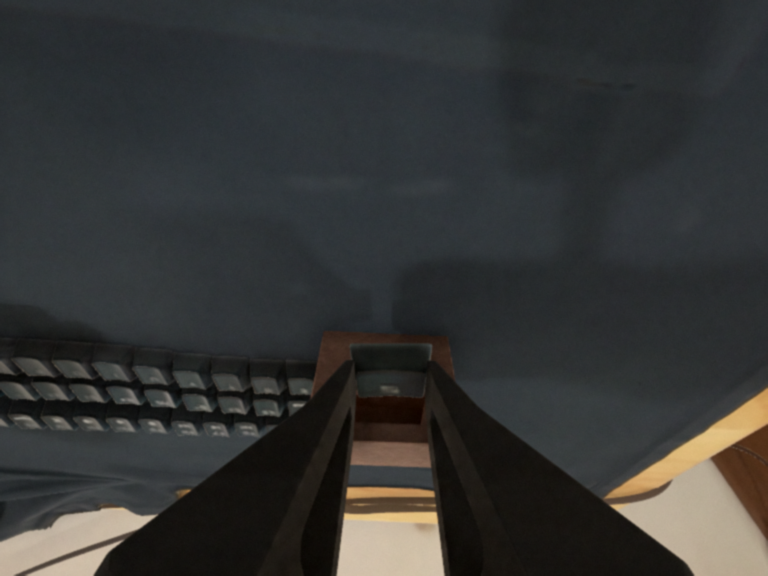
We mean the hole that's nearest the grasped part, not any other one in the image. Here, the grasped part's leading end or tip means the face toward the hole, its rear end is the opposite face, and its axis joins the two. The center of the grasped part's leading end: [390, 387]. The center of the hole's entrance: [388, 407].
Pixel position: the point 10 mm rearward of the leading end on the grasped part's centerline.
[390, 368]
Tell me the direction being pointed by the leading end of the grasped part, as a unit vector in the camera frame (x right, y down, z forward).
[0.01, 0.80, 0.60]
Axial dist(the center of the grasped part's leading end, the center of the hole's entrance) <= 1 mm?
No
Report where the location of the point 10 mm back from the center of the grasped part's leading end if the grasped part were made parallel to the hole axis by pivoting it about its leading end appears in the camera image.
[392, 370]
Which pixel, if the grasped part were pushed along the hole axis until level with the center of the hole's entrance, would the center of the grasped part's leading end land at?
[388, 406]
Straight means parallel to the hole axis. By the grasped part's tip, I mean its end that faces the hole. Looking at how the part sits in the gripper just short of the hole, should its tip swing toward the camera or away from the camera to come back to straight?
Its tip should swing 3° away from the camera.
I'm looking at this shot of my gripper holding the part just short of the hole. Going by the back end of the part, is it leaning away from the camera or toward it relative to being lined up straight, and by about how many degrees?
Away from the camera, 3°
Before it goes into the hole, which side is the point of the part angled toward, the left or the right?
It's angled toward the right.
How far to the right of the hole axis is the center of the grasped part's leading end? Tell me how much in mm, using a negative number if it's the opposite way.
-0.1
